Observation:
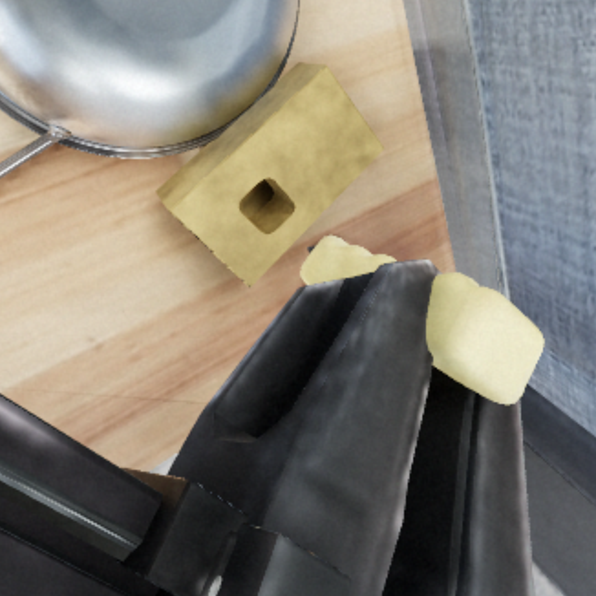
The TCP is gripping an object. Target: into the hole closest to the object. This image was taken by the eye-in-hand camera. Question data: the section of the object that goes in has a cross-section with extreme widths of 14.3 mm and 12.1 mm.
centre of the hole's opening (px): (267, 206)
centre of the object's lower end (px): (330, 268)
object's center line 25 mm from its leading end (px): (388, 294)
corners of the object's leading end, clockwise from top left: (322, 230), (364, 263), (338, 306), (293, 273)
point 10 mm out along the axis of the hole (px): (281, 217)
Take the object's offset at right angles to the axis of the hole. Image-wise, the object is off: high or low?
Low
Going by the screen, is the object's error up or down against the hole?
The error is down on the screen.
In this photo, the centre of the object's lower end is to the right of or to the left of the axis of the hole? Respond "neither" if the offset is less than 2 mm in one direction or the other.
neither
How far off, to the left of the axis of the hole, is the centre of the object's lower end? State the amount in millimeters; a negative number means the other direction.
-0.6
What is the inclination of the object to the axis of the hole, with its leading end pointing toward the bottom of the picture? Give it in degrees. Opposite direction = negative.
+13
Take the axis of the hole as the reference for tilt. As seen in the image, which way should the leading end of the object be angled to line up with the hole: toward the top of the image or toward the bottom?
top
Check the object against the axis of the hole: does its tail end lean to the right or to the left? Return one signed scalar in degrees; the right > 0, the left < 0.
-4
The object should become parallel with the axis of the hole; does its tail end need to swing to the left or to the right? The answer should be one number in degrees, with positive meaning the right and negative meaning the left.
+4
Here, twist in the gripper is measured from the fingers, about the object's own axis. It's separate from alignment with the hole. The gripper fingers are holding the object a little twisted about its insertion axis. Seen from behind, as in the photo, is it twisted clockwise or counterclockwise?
Counterclockwise
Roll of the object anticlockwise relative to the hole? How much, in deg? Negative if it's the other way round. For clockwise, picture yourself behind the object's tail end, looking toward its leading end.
+8
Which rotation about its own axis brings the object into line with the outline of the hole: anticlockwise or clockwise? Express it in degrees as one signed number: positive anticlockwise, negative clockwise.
-8
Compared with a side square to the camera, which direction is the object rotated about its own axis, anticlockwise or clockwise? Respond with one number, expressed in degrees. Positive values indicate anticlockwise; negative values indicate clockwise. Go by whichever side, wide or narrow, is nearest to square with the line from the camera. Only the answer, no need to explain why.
-11
